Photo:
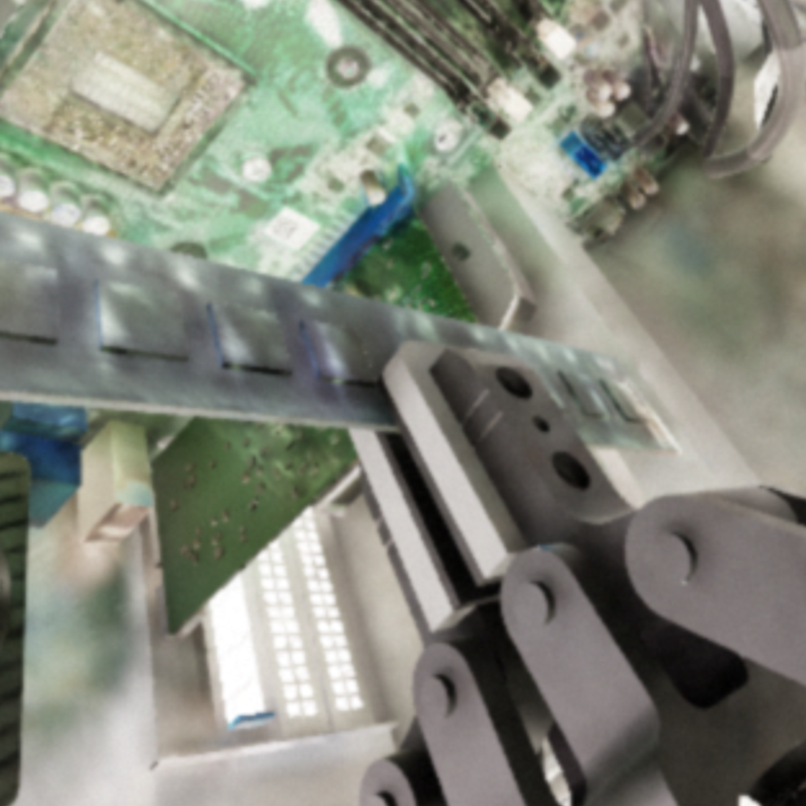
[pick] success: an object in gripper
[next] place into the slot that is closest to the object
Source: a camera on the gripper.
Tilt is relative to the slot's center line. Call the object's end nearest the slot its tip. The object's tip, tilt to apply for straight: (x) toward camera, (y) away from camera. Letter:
y
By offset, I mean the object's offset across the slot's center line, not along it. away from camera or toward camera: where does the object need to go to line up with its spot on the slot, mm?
away from camera, 4.3 mm
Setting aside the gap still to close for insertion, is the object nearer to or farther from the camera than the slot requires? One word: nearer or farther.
nearer
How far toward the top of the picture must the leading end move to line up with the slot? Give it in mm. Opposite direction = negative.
-16.2
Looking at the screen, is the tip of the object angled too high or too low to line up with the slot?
Too high
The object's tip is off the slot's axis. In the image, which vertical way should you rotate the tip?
Down
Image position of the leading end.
[645, 403]
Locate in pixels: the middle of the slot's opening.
[615, 465]
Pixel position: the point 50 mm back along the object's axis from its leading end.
[488, 377]
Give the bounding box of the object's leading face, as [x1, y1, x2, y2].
[612, 356, 682, 455]
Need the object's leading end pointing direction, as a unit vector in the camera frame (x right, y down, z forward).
[0.68, 0.19, 0.71]
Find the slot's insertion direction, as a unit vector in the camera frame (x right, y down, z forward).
[0.56, 0.33, 0.76]
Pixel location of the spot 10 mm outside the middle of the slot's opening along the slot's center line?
[594, 458]
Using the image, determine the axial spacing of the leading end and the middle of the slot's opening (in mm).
5.0 mm
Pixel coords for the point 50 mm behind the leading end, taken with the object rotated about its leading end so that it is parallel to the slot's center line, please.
[519, 339]
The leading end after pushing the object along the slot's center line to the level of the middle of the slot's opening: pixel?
[654, 408]
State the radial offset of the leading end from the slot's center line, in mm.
16.8 mm
